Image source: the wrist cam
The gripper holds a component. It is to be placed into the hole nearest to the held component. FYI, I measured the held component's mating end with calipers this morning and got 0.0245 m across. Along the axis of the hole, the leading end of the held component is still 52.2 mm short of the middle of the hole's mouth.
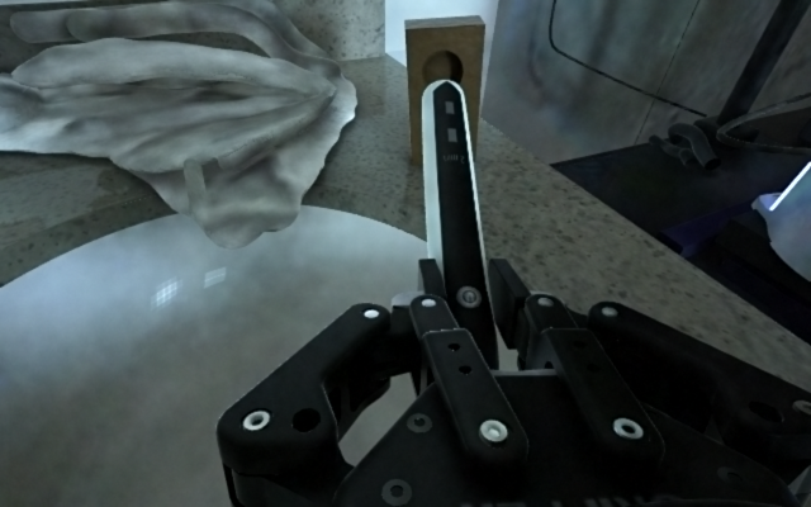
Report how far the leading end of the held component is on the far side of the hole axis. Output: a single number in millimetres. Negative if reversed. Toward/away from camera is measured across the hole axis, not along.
-6
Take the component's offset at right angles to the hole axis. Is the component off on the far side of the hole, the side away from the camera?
No
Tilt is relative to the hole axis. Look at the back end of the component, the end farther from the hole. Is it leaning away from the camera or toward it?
Away
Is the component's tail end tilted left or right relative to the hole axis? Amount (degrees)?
6 degrees left
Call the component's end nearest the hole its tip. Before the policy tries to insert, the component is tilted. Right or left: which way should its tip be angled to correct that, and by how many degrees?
Left, 6 degrees
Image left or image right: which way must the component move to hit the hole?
Image right
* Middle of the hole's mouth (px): (442, 73)
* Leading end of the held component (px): (442, 96)
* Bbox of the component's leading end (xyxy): [422, 78, 462, 112]
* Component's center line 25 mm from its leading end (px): (445, 129)
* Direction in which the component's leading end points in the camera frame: [-0.03, -0.89, 0.46]
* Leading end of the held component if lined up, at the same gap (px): (451, 104)
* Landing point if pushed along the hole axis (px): (434, 65)
